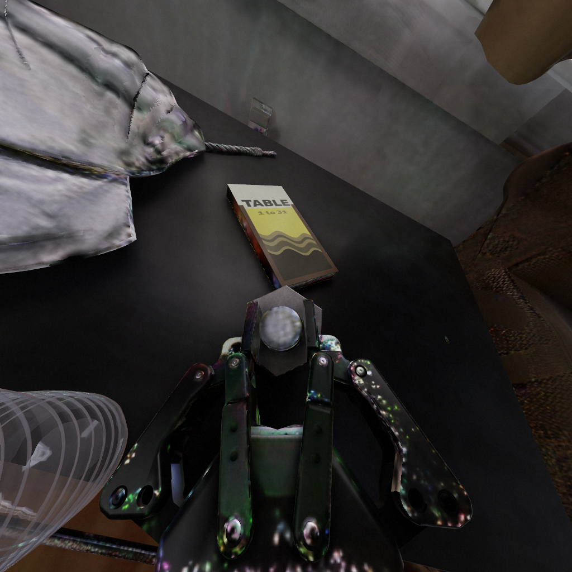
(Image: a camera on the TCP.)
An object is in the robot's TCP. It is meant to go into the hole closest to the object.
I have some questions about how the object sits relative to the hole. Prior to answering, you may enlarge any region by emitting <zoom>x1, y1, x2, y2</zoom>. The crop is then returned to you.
<zoom>220, 290, 320, 390</zoom>
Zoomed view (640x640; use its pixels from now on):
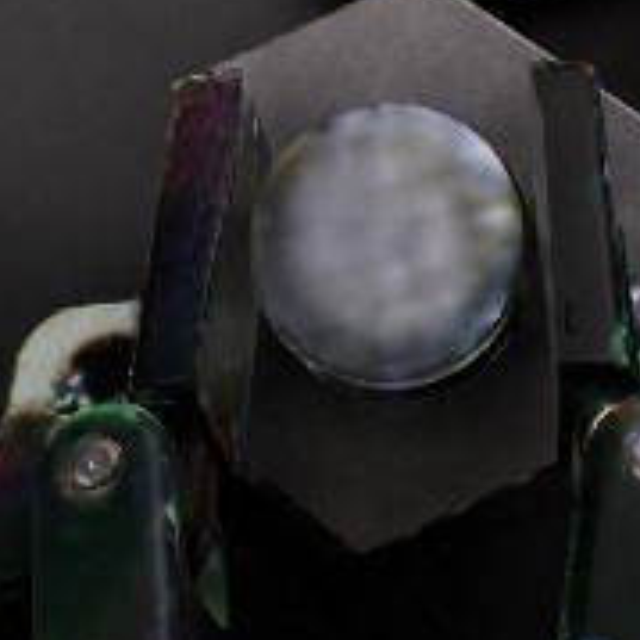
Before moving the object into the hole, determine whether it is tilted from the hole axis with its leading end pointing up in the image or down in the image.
Down
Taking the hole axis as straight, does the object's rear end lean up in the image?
Yes
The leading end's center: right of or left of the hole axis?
Right
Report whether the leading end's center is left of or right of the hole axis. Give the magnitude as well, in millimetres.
1 mm right
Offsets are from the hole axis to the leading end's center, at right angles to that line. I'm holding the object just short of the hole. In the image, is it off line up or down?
down
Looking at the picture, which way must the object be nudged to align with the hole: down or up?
Up
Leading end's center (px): x=398, y=259
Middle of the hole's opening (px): x=392, y=245
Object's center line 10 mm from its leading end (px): x=390, y=247
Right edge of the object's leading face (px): x=533, y=259
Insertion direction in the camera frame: [0.10, 0.29, 0.95]
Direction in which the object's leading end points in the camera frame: [0.07, 0.35, 0.93]
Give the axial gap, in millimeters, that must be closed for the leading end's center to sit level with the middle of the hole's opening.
Hard to tell when looking along the axis: roughly 0 to 6 mm. A side view would help.
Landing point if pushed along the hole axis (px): x=401, y=261
